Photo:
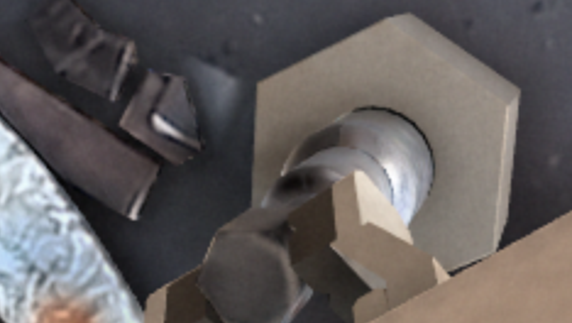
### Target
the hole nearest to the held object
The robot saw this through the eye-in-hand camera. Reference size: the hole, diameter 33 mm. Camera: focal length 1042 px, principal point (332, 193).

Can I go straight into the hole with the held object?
Yes. It's lined up and straight, so push it straight in.
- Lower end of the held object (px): (372, 169)
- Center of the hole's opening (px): (374, 167)
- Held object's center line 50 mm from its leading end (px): (330, 207)
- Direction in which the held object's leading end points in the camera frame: [0.22, -0.19, 0.96]
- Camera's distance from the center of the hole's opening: 28.2 cm
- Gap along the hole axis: 3.1 mm
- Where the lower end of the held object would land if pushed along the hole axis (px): (375, 167)
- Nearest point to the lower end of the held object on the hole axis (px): (371, 169)
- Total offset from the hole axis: 0.3 mm
